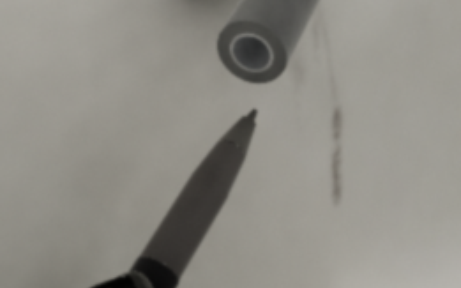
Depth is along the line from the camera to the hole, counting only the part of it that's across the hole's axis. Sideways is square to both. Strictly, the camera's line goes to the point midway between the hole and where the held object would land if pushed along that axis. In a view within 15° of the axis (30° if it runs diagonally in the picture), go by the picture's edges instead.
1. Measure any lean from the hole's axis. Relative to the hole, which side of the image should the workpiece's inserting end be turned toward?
Left

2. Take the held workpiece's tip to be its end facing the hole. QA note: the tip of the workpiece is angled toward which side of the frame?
Right

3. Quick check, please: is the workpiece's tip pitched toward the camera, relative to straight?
Yes

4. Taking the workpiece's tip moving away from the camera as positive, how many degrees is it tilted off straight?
-15.4°

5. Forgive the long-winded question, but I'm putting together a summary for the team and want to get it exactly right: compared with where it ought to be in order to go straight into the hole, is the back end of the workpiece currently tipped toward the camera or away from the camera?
Away

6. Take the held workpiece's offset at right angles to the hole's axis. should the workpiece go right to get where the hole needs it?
no

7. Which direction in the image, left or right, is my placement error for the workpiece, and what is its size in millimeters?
Right, 6.5 mm

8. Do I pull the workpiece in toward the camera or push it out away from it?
Pull it in toward the camera, 10.8 mm.

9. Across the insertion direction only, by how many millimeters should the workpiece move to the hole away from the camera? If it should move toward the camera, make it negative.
-10.8 mm
